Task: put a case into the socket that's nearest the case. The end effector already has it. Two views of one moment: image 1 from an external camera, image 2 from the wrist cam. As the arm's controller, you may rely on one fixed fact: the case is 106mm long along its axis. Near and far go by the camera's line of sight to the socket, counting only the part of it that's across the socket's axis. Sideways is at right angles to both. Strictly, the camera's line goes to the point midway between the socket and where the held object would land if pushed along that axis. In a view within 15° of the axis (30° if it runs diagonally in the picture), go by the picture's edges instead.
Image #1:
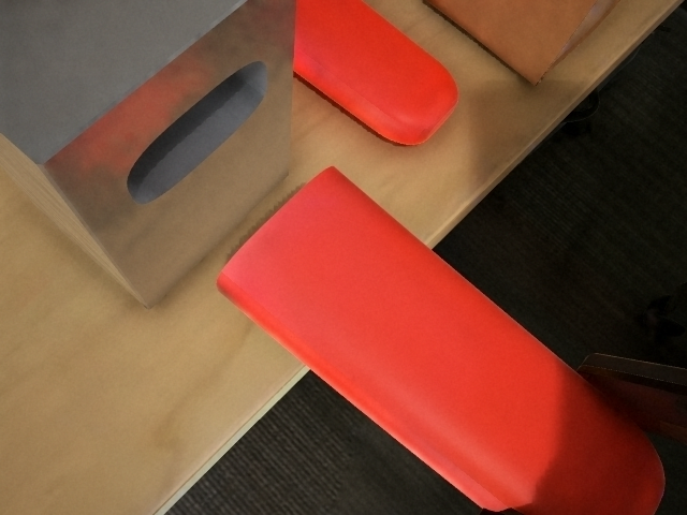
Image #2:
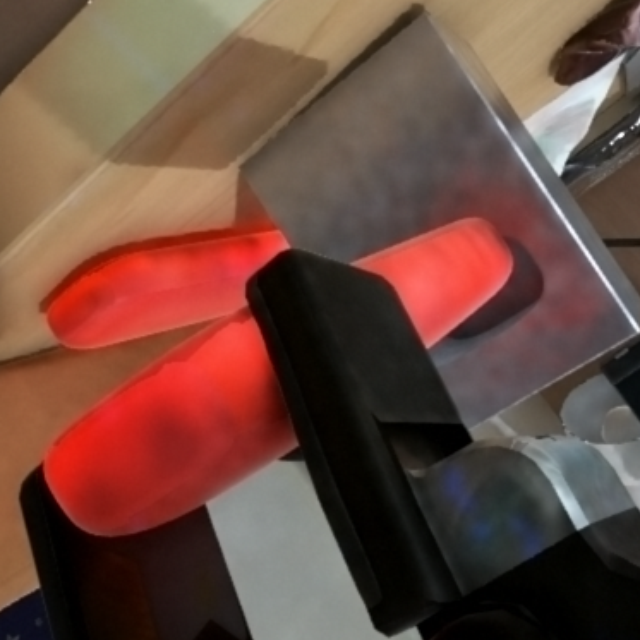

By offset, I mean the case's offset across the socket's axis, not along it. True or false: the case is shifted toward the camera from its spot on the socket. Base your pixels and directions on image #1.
False

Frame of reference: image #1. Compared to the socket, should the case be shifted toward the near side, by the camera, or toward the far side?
Toward the near side, 6.0 mm.

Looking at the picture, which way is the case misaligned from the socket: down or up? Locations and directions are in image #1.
Down

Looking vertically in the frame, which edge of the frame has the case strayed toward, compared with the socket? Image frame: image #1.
The bottom edge
